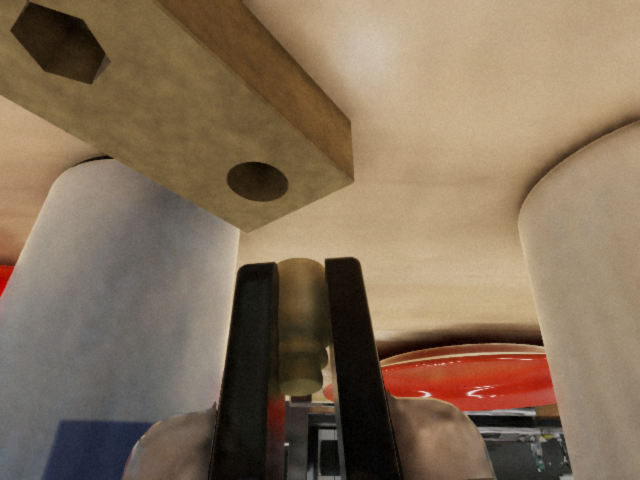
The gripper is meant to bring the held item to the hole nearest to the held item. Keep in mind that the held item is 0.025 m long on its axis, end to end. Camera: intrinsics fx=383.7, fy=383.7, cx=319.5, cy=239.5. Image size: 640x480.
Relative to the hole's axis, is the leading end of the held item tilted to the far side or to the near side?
Far side

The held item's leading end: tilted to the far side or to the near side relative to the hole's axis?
Far side

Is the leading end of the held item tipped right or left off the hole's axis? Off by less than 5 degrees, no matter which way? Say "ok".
ok

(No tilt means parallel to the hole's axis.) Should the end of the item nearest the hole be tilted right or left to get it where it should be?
right

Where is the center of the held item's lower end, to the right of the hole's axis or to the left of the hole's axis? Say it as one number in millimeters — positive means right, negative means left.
11
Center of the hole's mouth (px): [257, 183]
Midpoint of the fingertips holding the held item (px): [301, 289]
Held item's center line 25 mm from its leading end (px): [301, 389]
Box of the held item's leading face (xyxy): [267, 255, 328, 292]
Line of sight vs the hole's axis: 51.1 degrees
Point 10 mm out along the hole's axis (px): [254, 215]
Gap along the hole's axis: 25 mm
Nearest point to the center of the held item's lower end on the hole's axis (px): [248, 273]
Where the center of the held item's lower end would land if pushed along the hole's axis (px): [300, 184]
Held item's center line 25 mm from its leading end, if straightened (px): [294, 396]
